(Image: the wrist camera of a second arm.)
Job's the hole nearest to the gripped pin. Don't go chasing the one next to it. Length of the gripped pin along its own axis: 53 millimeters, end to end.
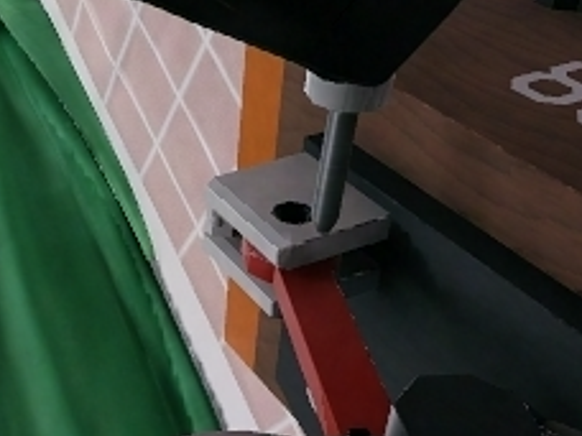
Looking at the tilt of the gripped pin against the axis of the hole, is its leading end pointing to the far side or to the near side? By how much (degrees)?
5 deg to the near side
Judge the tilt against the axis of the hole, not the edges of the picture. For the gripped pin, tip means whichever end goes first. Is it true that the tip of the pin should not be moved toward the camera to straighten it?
Yes
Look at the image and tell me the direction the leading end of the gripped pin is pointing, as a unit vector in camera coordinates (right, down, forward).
[-0.02, 0.86, 0.51]
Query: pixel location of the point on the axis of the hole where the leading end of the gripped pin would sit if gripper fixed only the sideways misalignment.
x=294, y=207
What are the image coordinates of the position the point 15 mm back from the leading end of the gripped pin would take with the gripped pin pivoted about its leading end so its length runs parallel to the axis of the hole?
x=332, y=160
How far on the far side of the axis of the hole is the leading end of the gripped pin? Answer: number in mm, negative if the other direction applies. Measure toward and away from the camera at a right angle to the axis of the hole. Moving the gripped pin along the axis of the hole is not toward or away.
-7.1
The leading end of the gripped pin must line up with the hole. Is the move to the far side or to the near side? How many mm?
7.1 mm to the far side
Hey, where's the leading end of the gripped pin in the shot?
x=322, y=231
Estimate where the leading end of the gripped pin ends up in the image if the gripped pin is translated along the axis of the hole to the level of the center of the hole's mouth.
x=321, y=237
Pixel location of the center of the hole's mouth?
x=293, y=213
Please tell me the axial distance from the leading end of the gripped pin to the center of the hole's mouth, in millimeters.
1.4
